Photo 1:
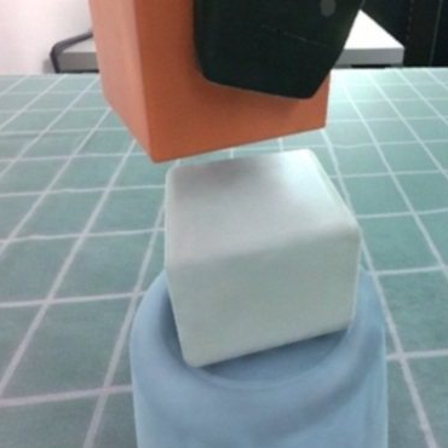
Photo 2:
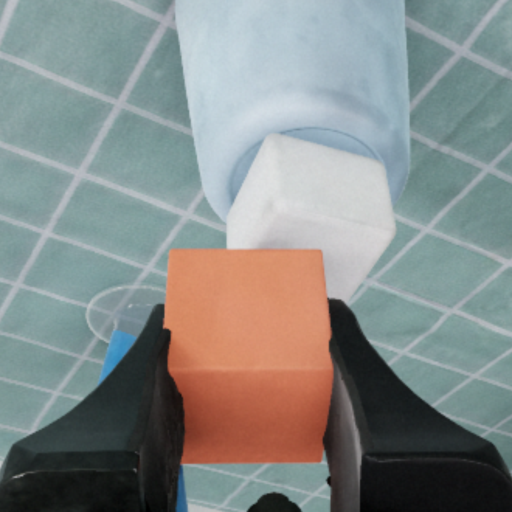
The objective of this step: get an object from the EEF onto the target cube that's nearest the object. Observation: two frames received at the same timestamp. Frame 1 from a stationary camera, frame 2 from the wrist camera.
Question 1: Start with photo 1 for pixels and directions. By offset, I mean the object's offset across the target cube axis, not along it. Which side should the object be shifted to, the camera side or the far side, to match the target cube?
The camera side, 15.0 mm.

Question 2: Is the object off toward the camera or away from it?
away

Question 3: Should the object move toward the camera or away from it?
toward

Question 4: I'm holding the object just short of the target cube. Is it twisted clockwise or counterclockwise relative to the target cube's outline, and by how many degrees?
Counterclockwise, 19 degrees.

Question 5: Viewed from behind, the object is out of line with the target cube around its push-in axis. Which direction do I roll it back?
Clockwise

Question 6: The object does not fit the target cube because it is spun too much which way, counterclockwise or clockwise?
counterclockwise

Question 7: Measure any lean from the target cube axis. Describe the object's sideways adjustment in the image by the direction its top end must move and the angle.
Left, 4°

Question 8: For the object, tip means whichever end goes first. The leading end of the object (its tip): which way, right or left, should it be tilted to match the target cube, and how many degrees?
Right, 4°

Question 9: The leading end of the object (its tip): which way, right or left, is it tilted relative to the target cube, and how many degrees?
Left, 4°

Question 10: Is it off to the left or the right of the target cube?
left

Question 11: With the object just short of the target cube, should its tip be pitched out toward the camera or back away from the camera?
Back away from the camera
